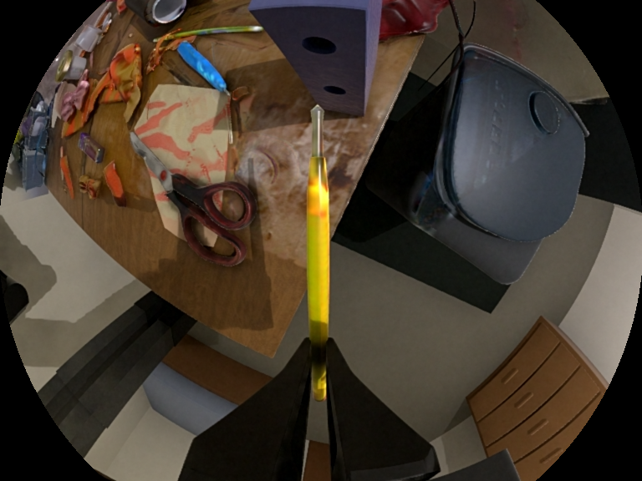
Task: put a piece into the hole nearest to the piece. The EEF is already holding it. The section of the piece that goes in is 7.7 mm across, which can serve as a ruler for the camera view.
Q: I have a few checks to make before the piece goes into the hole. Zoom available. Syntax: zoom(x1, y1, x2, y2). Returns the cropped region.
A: zoom(280, 20, 460, 200)
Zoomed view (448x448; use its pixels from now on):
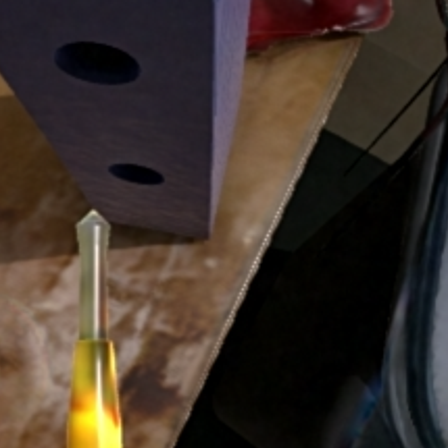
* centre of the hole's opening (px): (96, 64)
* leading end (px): (93, 210)
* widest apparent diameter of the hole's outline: 90 px
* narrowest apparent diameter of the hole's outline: 40 px
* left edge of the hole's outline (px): (52, 56)
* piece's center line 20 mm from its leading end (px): (93, 352)
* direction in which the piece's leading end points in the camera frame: [0.00, -0.94, -0.34]
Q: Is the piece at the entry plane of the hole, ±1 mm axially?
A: no
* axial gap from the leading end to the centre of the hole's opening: 23.1 mm
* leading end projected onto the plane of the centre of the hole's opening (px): (128, 71)
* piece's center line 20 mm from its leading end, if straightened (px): (62, 349)
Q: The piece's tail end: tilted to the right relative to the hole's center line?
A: yes
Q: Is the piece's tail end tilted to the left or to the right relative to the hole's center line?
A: right
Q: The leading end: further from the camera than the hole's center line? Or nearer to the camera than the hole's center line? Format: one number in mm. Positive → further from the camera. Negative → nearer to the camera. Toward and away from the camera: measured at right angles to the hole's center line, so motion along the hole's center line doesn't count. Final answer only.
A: 0.1
